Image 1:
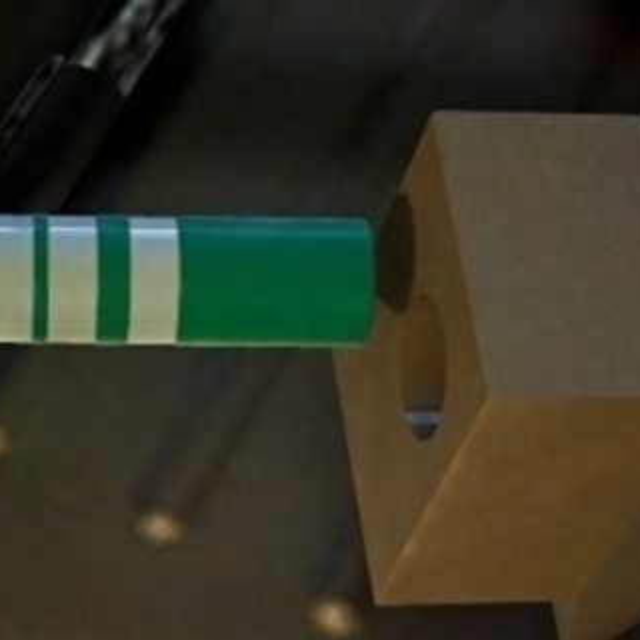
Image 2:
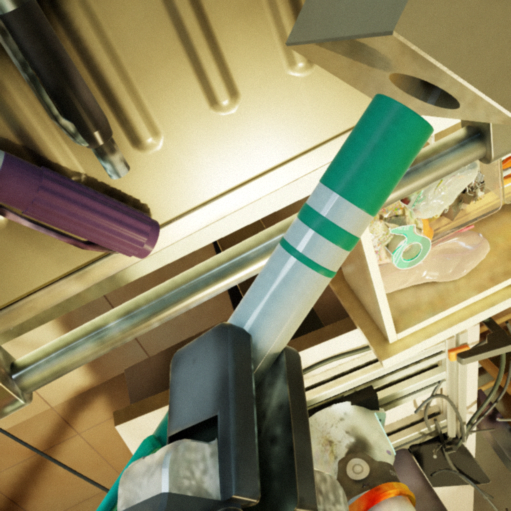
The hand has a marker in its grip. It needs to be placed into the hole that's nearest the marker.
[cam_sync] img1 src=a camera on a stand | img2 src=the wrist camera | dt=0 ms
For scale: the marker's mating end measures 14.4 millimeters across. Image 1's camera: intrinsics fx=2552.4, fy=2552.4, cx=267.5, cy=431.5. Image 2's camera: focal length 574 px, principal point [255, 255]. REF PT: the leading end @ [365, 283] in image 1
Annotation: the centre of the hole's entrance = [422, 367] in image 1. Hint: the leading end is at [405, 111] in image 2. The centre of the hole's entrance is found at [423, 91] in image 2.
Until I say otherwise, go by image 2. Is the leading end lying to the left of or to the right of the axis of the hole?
Left
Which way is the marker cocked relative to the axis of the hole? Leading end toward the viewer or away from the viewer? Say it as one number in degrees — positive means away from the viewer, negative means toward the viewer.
-3
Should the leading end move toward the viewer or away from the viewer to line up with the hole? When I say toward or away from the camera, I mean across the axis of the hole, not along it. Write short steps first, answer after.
Image 2: leading end at [405, 111], hole at [423, 91]
Image 1: leading end at [365, 283], hole at [422, 367]
Let g be the gap along the axis, d the offset away from image 2's camera, and s the offset to the right in image 2
s ≈ -1.6 mm
In image 2 it looks 5.1 mm out along the axis: 0.97 g + 0.24 d = 5.1
In image 1 it looks -9.6 mm across the axis (down is positive): 0.9 d + 0.44 s = -9.6
Solving: g = 7.7 mm, d = -9.9 mm
So: Away
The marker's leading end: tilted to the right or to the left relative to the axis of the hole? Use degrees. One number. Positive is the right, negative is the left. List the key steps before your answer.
Leading end at [405, 111]
50 mm back along its center line: [276, 303]
If it were straight, that would be at [300, 320]
The difference has a component of 29.2 px to the left
At about 4.49 px/mm, that's 29.2 / 4.49 = 6.5 mm
Its rear end leans asin(6.5 / 50) = 7° that way, so its leading end points to the right
So: +7
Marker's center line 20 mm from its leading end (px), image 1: [190, 280]
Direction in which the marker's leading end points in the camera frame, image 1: [0.99, 0.01, 0.11]
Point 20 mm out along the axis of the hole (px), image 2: [383, 172]
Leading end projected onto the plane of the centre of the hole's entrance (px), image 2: [422, 77]
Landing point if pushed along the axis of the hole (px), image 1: [430, 283]
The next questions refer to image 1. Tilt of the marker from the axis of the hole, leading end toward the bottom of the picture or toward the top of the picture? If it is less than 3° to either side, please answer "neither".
neither
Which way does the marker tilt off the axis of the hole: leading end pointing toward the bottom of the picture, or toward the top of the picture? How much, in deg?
0°
